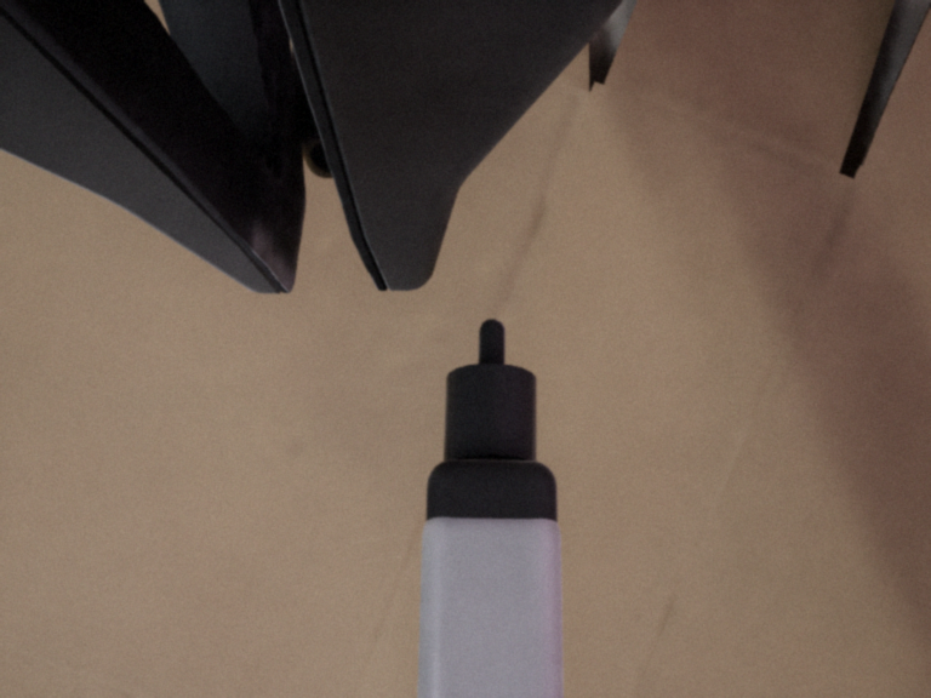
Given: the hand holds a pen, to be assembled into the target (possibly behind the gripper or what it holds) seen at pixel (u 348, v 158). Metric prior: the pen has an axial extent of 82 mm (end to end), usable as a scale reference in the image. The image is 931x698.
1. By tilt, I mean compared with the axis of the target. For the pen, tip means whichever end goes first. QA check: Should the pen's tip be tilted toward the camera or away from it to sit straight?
The tip should be tilted 10° toward the camera.

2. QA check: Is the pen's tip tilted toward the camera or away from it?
The tip is tilted 10° away from the camera.

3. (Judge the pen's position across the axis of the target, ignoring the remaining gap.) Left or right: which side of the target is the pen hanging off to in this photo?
right

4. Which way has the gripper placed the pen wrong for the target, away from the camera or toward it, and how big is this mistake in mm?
Toward the camera, 8 mm.
